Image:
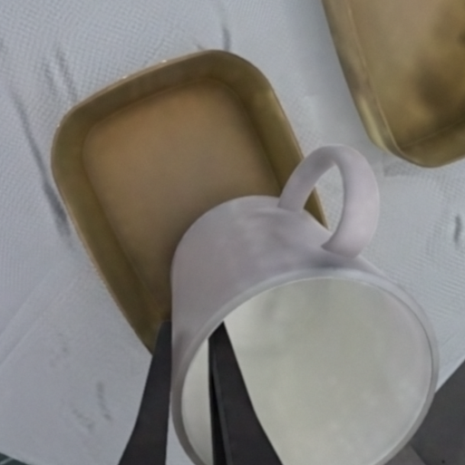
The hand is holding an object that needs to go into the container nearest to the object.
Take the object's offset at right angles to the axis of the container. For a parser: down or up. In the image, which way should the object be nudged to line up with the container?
up
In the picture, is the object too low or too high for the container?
It's too low in the picture.
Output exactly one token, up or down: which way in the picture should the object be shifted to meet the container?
up
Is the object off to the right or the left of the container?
It's off to the right.
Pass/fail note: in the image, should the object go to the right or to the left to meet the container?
To the left
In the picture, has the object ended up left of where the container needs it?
No
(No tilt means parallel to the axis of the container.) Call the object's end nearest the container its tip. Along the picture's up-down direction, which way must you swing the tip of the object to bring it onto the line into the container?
Downward
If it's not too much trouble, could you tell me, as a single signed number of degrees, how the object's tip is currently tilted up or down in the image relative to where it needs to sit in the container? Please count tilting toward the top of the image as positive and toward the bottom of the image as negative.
+2°
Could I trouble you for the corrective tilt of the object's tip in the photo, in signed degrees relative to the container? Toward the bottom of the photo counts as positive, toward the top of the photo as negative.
+2°
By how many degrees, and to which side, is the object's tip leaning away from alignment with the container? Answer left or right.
3 degrees, right
